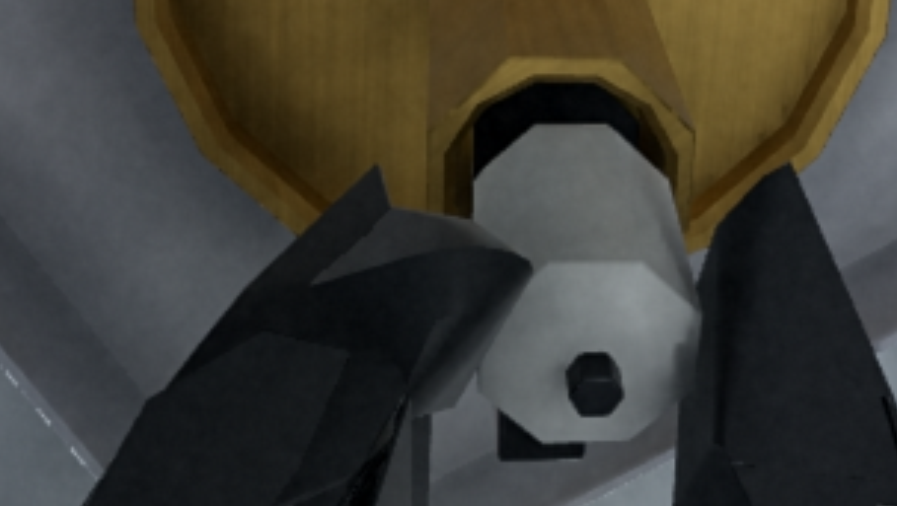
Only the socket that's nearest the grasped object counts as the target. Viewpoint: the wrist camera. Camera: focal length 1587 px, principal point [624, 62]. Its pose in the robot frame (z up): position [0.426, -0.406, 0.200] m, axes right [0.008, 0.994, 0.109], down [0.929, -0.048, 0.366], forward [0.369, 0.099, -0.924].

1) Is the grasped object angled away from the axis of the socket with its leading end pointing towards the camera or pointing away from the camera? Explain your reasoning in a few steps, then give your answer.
Leading end at [567, 196]
20 mm back along its center line: [587, 338]
If it were straight, that would be at [588, 318]
The difference has a component of 20.3 px away from the camera
At about 11.81 px/mm, that's 20.3 / 11.81 = 1.7 mm
Its tail end leans asin(1.7 / 20) = 5° that way, so its leading end points towards the camera
=> Towards
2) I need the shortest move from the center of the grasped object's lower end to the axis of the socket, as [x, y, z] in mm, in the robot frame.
[0.1, -0.3, 0.0]
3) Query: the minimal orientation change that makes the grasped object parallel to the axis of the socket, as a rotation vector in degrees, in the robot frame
[0, -5, 0]
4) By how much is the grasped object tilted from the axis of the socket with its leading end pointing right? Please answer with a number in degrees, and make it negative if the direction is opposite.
1
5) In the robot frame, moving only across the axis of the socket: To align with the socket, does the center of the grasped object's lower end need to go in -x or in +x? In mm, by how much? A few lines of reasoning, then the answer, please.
Move right ≈ -0.4 mm, along [-0.13, 0.99, 0.00]
Move away from the camera ≈ 0.1 mm, along [0.99, 0.13, 0.00]
x: -0.4 × -0.13 + 0.1 × 0.99 = 0.2 mm
=> 0.2 mm +x
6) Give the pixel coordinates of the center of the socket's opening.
[560, 183]
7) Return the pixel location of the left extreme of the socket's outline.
[449, 202]
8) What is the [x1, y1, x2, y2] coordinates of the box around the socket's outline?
[449, 81, 671, 280]
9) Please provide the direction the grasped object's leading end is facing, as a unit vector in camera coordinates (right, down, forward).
[-0.11, -0.45, 0.89]
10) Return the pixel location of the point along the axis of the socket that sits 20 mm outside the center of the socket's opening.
[580, 300]
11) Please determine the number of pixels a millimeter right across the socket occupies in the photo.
11.6
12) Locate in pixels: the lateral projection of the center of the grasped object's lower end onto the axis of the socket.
[563, 198]
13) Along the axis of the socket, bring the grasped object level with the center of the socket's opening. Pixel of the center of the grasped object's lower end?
[564, 181]
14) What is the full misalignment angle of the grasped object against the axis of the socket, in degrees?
5
